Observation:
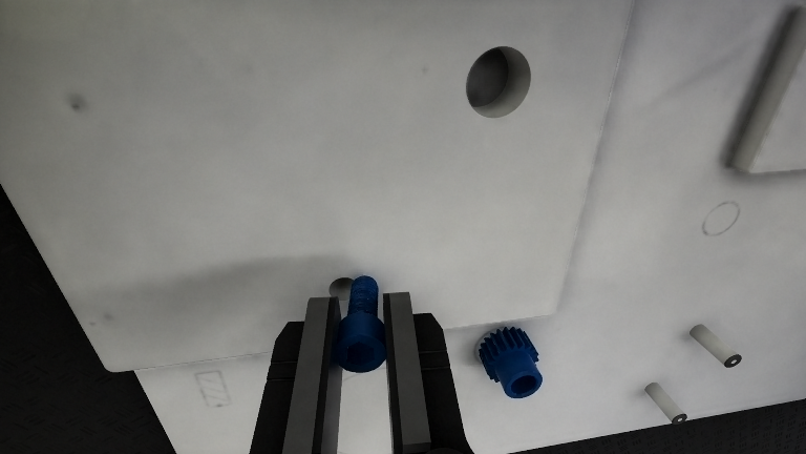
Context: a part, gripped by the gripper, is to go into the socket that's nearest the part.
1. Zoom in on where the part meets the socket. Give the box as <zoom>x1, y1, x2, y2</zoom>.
<zoom>300, 240, 430, 370</zoom>
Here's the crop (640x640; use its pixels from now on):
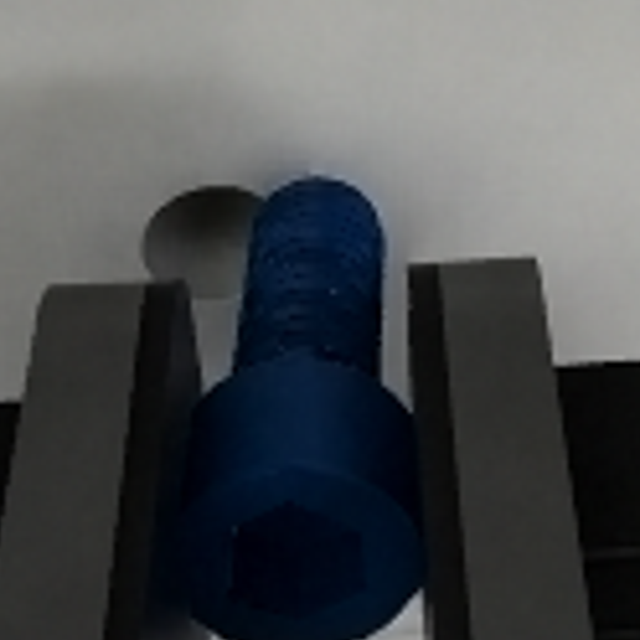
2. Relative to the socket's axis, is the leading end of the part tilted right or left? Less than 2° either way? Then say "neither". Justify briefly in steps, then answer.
Leading end at [318, 232]
20 mm back along its center line: [304, 456]
If it were straight, that would be at [349, 463]
The difference has a component of 44.8 px left
At about 18.91 px/mm, that's 44.8 / 18.91 = 2.4 mm
Its back end leans asin(2.4 / 20) = 7° that way, so its leading end points right
So: right
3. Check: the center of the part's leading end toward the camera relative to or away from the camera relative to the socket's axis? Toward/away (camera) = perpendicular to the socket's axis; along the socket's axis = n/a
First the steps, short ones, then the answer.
Leading end at [318, 232], socket at [215, 247]
Gap along the axis ≈ 1.4 mm
Pushed straight in, it lands at [317, 218]
Its miss has a component of 16.9 px toward the camera
Scale that way ≈ 12.6 px/mm
Offset = 16.9 / 12.6 = 1.3 mm
So: toward
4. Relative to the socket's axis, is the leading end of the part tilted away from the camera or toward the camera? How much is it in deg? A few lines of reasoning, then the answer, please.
Leading end at [318, 232]
20 mm back along its center line: [304, 456]
If it were straight, that would be at [349, 463]
The difference has a component of 11.0 px toward the camera
At about 13.81 px/mm, that's 11.0 / 13.81 = 0.8 mm
Its back end leans asin(0.8 / 20) = 2° that way, so its leading end points away from the camera
So: away, 2°
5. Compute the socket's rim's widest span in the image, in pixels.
144 px
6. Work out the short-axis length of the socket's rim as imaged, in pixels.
113 px
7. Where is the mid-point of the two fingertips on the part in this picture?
[303, 489]
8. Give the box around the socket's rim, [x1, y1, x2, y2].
[143, 189, 286, 302]
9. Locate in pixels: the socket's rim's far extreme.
[221, 302]
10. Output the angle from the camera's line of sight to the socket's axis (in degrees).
38°
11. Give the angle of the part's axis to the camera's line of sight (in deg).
36°
